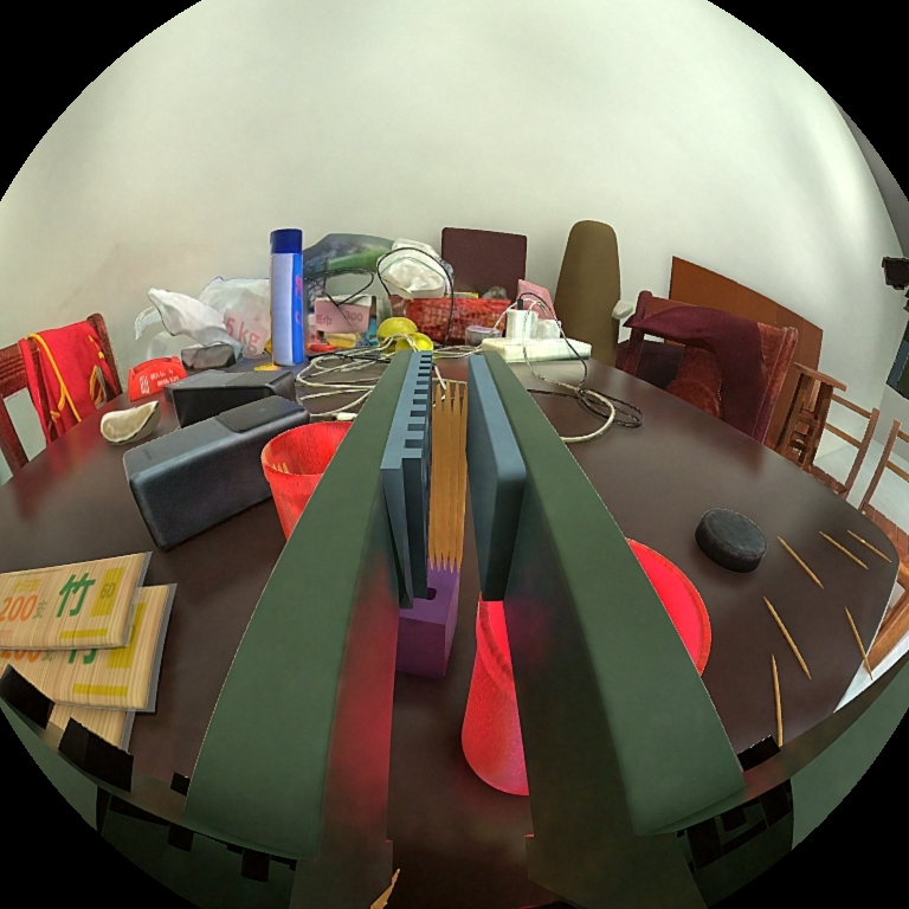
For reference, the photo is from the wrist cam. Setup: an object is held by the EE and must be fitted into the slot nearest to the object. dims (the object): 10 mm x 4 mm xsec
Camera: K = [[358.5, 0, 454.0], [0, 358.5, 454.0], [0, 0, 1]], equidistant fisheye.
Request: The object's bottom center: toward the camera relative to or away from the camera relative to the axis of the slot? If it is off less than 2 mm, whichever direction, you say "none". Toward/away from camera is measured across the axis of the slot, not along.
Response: none
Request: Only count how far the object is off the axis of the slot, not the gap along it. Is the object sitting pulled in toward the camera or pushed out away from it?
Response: Pushed out away from the camera, 1 mm.
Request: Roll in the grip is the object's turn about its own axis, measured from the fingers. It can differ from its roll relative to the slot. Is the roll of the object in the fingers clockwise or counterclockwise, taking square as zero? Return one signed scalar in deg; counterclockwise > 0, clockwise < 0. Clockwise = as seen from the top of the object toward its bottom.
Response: -5.9
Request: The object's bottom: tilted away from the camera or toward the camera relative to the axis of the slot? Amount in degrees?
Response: Away, 3.8°
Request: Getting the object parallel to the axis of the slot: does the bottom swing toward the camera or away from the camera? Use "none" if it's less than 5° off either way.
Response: none
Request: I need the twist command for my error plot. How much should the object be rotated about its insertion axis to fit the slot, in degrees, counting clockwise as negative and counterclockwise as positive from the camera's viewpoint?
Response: -5.8°
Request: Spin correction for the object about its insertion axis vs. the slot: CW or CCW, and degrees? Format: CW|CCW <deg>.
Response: CW 5.8
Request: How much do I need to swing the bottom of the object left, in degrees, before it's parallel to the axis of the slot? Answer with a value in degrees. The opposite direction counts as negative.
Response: 1.0
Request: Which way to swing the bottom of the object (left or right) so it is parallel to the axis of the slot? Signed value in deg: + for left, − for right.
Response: 1.0
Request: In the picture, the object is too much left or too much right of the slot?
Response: Too much right
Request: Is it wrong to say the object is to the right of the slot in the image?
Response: No
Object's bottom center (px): (445, 570)
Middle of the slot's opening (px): (418, 591)
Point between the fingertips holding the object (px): (447, 401)
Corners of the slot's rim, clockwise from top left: (404, 583), (437, 588), (434, 600), (399, 594)
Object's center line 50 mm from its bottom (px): (447, 426)
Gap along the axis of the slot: 10 mm
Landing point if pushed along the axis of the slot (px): (444, 590)
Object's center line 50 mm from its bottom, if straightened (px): (450, 420)
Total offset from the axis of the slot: 9 mm
